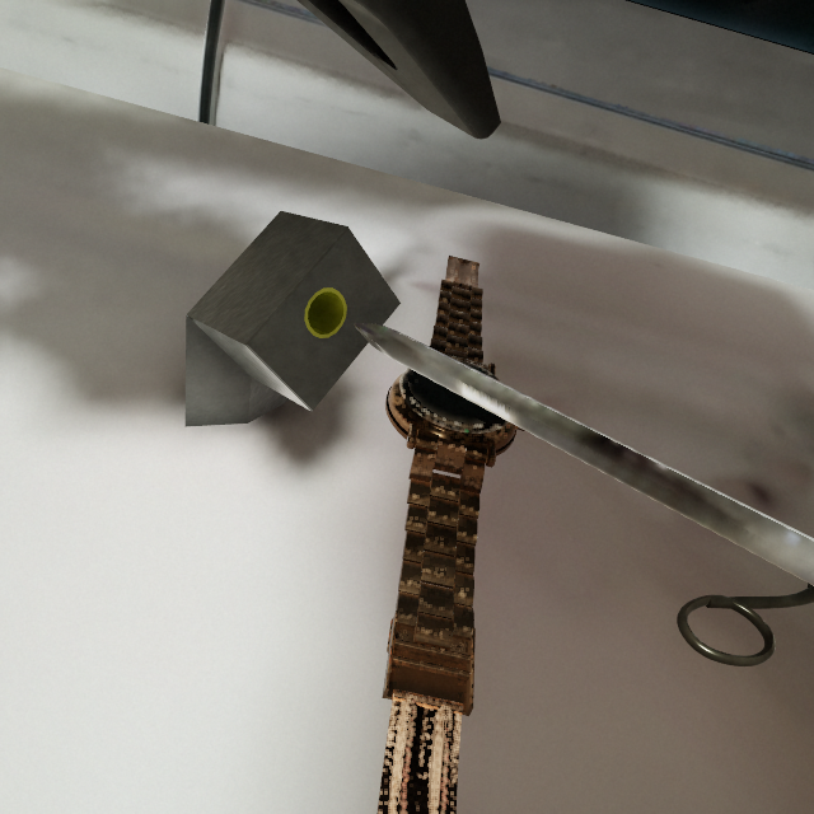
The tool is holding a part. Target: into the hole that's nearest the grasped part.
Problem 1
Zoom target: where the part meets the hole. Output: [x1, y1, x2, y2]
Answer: [280, 230, 440, 390]
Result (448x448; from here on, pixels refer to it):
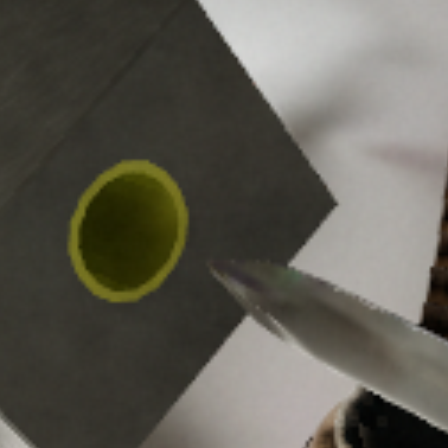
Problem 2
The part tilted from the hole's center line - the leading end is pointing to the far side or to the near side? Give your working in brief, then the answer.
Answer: If it were straight, the part would be seen about 41° from end-on
It's seen about 44° from end-on
Its rear end leans 44 - 41 = 3° to the far side, so its leading end points to the near side
Final answer: Near side
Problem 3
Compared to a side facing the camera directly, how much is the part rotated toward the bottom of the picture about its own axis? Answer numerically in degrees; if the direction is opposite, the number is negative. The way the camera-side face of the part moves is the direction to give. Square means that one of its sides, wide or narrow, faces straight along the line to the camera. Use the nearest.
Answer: -26
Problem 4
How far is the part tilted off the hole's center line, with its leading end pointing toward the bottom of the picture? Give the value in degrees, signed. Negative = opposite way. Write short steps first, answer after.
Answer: Leading end at (210, 263)
10 mm back along its center line: (296, 307)
If it were straight, that would be at (294, 296)
The difference has a component of 10.0 px toward the bottom of the picture
At about 13.82 px/mm, that's 10.0 / 13.82 = 0.7 mm
Its rear end leans asin(0.7 / 10) = 4° that way, so its leading end points toward the top of the picture
Final answer: -4
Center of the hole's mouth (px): (129, 232)
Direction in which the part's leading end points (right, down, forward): [-0.67, -0.40, 0.62]
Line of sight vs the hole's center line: 38°
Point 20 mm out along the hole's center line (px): (289, 294)
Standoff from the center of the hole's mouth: 10.6 mm
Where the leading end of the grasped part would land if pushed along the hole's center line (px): (129, 231)
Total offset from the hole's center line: 0.0 mm
